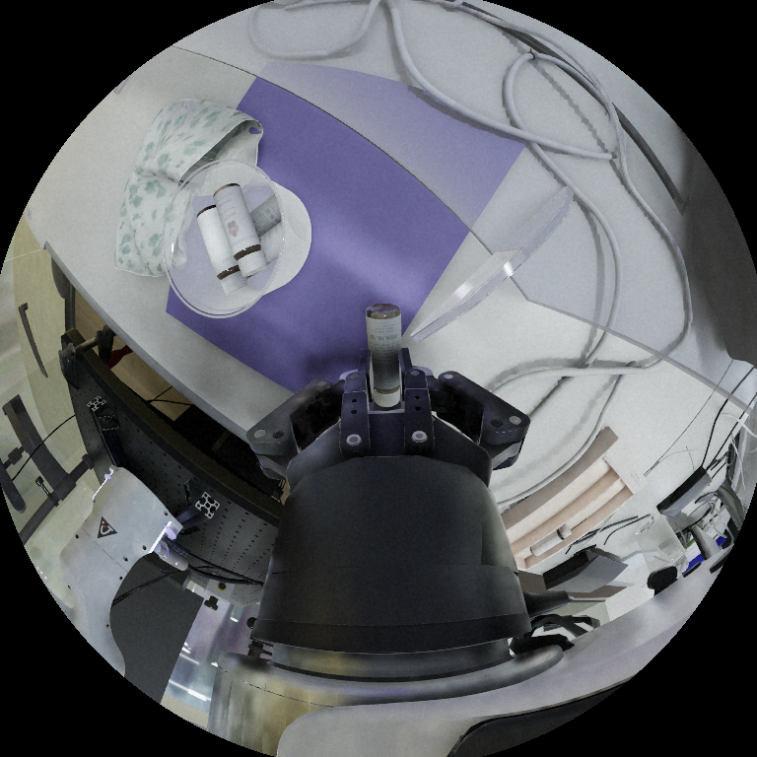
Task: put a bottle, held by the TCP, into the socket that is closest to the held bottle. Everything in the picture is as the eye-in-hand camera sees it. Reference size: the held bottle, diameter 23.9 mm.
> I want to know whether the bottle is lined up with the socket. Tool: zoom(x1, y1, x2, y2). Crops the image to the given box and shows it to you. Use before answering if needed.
zoom(320, 270, 470, 420)
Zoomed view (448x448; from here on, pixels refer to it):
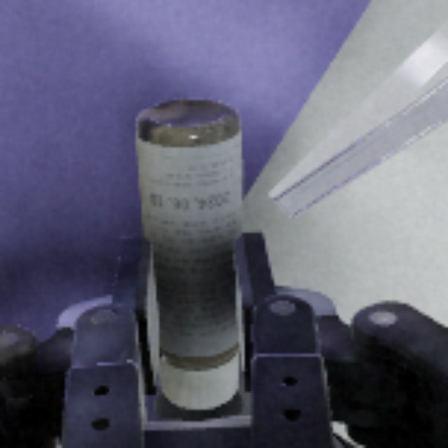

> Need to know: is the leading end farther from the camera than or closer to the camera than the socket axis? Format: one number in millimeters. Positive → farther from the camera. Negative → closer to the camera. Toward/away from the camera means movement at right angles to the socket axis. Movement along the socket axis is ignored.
1

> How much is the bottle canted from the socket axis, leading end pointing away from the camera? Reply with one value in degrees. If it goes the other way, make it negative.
8

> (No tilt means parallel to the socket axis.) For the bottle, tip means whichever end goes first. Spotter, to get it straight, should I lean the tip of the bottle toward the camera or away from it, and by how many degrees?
Toward the camera, 8°

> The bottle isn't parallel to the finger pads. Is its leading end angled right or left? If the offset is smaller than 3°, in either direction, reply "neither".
neither
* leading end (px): [199, 386]
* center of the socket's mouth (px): [198, 404]
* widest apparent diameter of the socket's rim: 90 px
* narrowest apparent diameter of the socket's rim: 48 px
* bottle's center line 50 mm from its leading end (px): [192, 222]
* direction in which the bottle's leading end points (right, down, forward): [0.05, 0.83, 0.56]
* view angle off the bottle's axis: 51°
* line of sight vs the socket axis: 58°
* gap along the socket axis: 5 mm
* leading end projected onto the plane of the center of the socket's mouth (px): [200, 403]
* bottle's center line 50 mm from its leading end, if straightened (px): [193, 211]
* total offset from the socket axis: 1 mm
